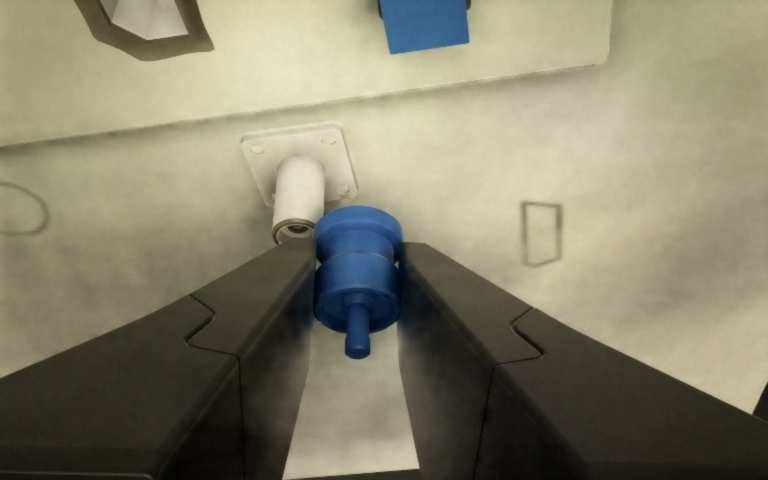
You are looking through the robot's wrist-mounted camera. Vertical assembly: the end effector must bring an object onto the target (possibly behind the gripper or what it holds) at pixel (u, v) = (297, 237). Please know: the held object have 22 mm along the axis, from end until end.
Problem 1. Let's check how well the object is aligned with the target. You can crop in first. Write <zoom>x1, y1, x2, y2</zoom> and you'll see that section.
<zoom>230, 120, 480, 370</zoom>
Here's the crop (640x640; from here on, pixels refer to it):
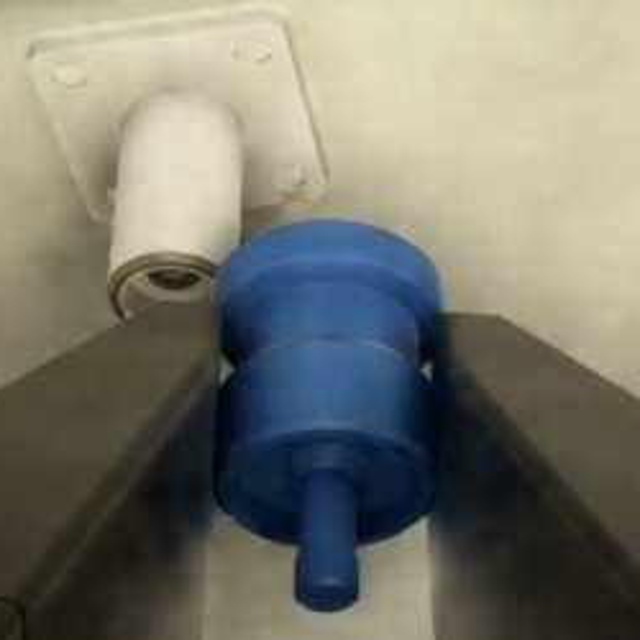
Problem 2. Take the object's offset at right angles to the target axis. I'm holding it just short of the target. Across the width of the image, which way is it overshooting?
To the right.
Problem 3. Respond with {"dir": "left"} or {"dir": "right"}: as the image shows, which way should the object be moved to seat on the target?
{"dir": "left"}
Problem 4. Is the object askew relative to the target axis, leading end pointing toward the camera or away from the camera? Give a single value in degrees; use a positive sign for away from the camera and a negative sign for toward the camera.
0
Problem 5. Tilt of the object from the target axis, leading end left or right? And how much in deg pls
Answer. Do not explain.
0 deg
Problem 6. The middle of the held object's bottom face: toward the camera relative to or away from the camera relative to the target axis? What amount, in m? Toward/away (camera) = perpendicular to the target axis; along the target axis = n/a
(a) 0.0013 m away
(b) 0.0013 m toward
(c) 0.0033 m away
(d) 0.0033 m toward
d
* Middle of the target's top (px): [172, 300]
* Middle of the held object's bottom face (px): [327, 290]
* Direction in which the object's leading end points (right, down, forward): [-0.02, -0.78, 0.63]
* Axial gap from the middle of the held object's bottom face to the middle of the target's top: 0.0014 m
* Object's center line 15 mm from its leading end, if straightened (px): [327, 491]
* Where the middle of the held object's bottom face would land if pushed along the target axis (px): [327, 273]
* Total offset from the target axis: 0.0103 m
